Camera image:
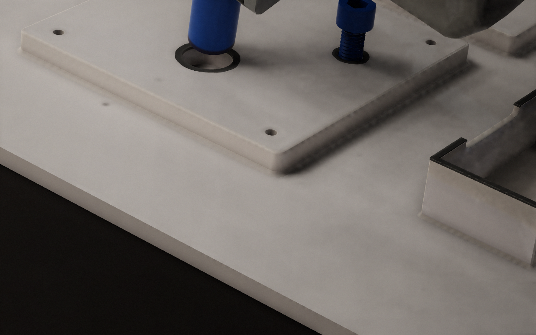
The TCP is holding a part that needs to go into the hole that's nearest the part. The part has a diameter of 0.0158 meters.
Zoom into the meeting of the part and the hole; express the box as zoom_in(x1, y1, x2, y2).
zoom_in(130, 0, 240, 110)
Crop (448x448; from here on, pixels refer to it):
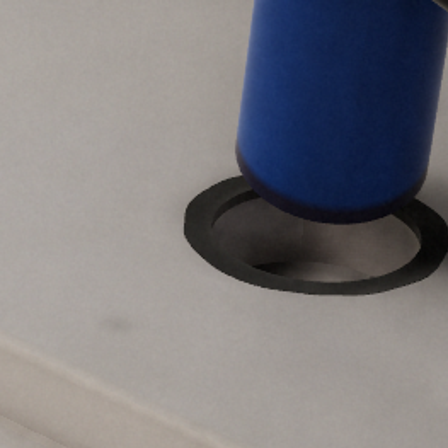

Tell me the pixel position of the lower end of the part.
(331, 159)

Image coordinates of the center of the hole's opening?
(316, 232)

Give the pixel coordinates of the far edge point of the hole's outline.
(320, 183)

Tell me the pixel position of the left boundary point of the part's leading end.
(234, 148)

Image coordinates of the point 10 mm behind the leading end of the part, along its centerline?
(343, 71)

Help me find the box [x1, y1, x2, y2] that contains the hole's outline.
[211, 183, 421, 282]

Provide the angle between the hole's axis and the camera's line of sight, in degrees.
62

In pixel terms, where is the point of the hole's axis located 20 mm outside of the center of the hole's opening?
(335, 11)

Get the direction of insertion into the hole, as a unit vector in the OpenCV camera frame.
[-0.09, 0.85, 0.51]

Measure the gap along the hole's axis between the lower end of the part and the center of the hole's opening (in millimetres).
5.6

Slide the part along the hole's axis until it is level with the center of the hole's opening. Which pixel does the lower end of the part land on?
(325, 220)

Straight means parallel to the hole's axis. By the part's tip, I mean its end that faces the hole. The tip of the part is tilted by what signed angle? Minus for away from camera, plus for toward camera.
-17°

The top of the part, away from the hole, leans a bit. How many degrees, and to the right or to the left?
2° to the right

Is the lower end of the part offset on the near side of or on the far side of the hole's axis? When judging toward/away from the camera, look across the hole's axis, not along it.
Far side

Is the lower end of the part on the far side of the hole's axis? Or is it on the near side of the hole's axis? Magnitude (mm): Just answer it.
2.2 mm to the far side
